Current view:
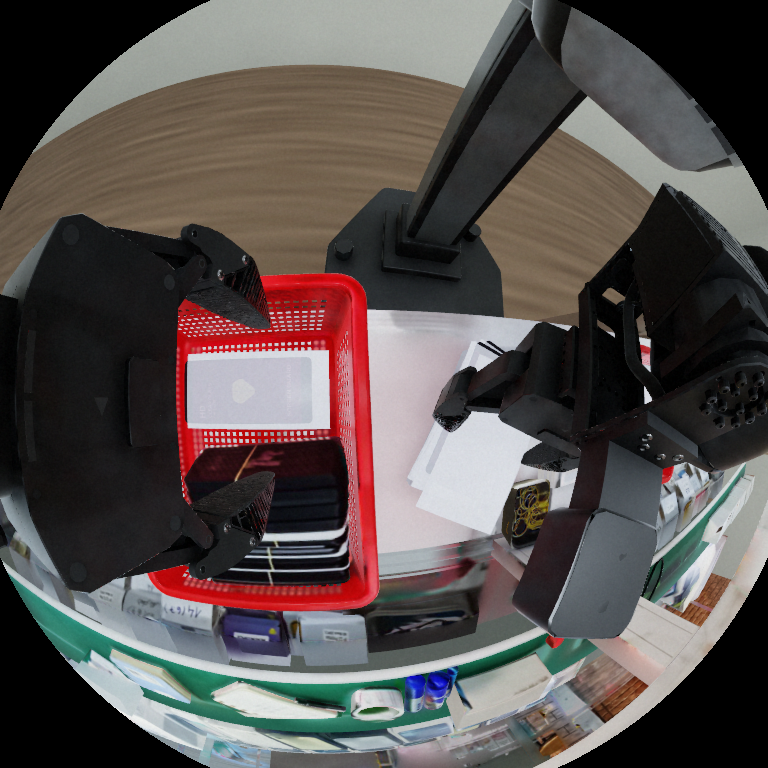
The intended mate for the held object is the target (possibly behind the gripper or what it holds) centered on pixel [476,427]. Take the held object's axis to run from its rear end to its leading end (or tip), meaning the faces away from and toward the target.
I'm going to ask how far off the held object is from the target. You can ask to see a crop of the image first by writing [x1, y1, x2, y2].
[280, 270, 630, 620]
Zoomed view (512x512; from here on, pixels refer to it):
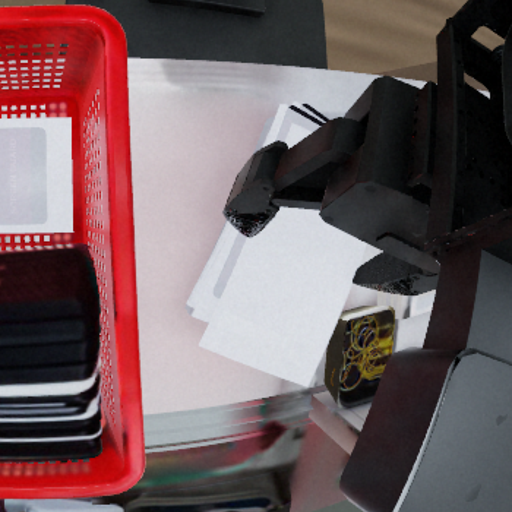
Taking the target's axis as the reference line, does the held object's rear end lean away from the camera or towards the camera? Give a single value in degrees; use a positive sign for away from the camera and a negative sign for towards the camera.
-13
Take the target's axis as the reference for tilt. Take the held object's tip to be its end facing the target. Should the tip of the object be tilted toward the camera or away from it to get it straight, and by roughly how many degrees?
Toward the camera, 13°
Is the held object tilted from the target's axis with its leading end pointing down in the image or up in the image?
Down
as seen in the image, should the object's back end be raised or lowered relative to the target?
it should be lowered.
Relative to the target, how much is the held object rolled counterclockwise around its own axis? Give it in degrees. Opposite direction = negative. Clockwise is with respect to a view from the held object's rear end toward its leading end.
-1
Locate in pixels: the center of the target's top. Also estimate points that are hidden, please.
(287, 230)
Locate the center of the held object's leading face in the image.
(304, 255)
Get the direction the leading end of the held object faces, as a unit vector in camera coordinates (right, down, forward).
[0.02, 0.21, 0.98]
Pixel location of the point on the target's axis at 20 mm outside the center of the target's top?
(300, 232)
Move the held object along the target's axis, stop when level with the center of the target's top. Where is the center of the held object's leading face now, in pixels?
(286, 250)
